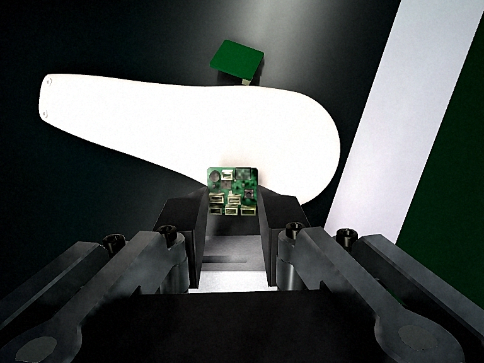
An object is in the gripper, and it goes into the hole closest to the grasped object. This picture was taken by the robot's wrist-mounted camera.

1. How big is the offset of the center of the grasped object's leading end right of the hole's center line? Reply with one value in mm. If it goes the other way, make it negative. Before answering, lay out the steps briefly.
Leading end at [233, 214], hole at [220, 259]
Gap along the axis ≈ 21.4 mm
Pushed straight in, it lands at [234, 256]
Its miss has a component of 14.9 px right
Scale that way ≈ 2.05 px/mm
Offset = 14.9 / 2.05 = 7.3 mm
=> +7.3

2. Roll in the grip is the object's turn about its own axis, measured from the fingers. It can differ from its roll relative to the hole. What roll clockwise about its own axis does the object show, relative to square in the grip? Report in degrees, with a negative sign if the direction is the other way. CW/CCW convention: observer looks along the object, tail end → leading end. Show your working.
Across its leading end, its midline runs from [208, 213] to [257, 215]
Square in the fingers, that would run from [208, 215] to [257, 213]
So it's rolled about 7° clockwise
=> +7

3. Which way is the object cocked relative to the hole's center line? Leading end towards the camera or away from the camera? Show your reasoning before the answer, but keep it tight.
If it were straight, the object would be seen about 77° from end-on
It's seen about 65° from end-on
Its tail end leans 77 - 65 = 12° towards the camera, so its leading end points away from the camera
=> Away

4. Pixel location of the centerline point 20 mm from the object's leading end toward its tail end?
[232, 175]

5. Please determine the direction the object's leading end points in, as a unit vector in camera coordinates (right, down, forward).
[0.01, 0.94, 0.33]

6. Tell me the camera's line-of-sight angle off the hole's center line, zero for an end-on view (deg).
69°

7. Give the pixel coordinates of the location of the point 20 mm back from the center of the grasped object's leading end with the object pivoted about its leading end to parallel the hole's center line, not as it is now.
[231, 173]

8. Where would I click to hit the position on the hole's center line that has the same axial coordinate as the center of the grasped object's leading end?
[217, 216]
